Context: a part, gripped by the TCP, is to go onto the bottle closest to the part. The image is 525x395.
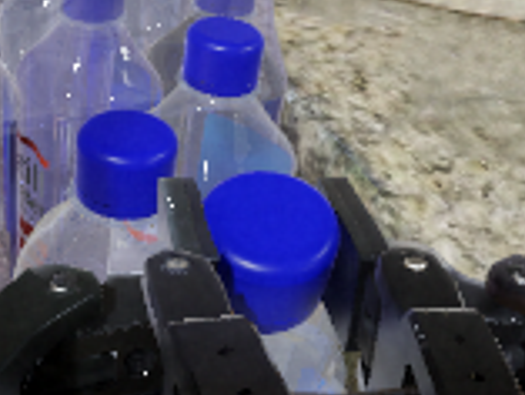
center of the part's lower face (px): (257, 278)
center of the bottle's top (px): (297, 308)
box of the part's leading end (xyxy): [189, 226, 323, 335]
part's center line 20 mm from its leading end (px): (270, 218)
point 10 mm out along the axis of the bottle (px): (306, 275)
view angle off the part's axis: 37°
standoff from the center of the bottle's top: 7.4 mm
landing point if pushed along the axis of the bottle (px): (251, 302)
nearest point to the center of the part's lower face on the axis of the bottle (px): (304, 284)
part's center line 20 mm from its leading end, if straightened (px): (274, 205)
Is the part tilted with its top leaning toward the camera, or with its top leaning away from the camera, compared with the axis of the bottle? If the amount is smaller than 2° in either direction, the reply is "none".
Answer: toward
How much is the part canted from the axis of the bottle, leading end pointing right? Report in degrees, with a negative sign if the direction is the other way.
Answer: 0
